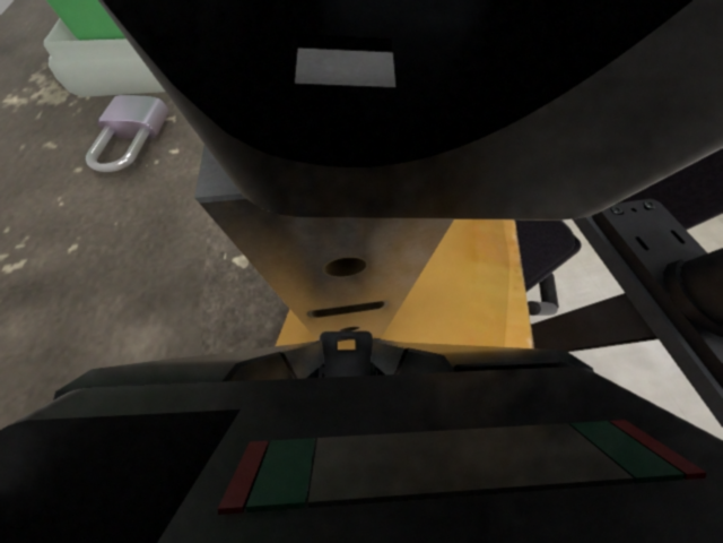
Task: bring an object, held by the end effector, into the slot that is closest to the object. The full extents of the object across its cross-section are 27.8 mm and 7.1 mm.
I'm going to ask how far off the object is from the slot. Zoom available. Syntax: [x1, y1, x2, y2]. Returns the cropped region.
[260, 300, 410, 450]
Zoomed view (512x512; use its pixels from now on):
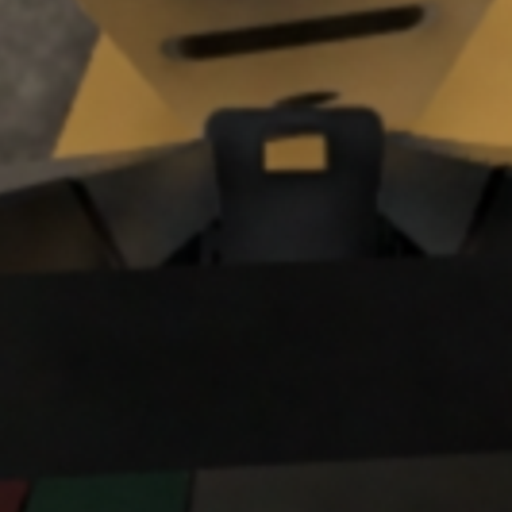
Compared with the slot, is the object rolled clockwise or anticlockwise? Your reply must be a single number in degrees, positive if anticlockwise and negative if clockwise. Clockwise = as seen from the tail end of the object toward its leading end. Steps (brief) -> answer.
Across its leading end, its midline runs from x=206, y=107 to x=378, y=105
Matched to the slot, that would run from x=206, y=109 to x=380, y=102
So it's rolled about 10° clockwise
Answer: -10
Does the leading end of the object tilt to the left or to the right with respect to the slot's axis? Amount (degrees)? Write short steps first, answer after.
Leading end at x=294, y=106
10 mm back along its center line: x=295, y=184
If it were straight, that would be at x=303, y=183
The difference has a component of 8.1 px to the left
At about 7.7 px/mm, that's 8.1 / 7.7 = 1.1 mm
Its tail end leans asin(1.1 / 10) = 6° that way, so its leading end points to the right
Answer: Right, 6°
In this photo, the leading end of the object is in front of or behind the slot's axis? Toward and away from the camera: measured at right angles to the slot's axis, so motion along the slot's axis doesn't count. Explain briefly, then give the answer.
Leading end at x=294, y=106, slot at x=302, y=33
Gap along the axis ≈ 7.6 mm
Pushed straight in, it lands at x=287, y=51
Its miss has a component of 15.8 px away from the viewer
Scale that way ≈ 2.0 px/mm
Offset = 15.8 / 2.0 = 7.9 mm
Answer: Behind
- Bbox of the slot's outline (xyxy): [169, 2, 430, 62]
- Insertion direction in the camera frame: [-0.15, -0.90, 0.42]
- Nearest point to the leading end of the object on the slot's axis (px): x=310, y=91
